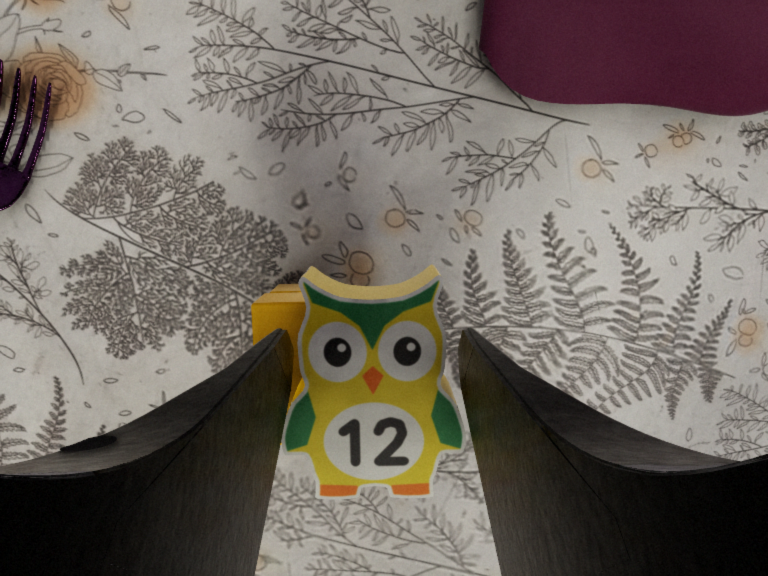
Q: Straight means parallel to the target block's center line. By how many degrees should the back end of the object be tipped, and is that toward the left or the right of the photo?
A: 3.1°, toward the right.

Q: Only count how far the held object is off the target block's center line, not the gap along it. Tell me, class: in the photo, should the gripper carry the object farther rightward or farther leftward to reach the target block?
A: It should carry it farther leftward.

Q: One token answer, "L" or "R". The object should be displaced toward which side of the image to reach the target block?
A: L

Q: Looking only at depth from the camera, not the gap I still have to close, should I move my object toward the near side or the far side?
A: Toward the far side.

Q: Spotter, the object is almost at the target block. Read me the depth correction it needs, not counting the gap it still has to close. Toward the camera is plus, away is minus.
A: -6.3 mm

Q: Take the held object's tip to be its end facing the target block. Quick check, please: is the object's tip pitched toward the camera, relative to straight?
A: Yes

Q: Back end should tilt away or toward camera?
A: toward
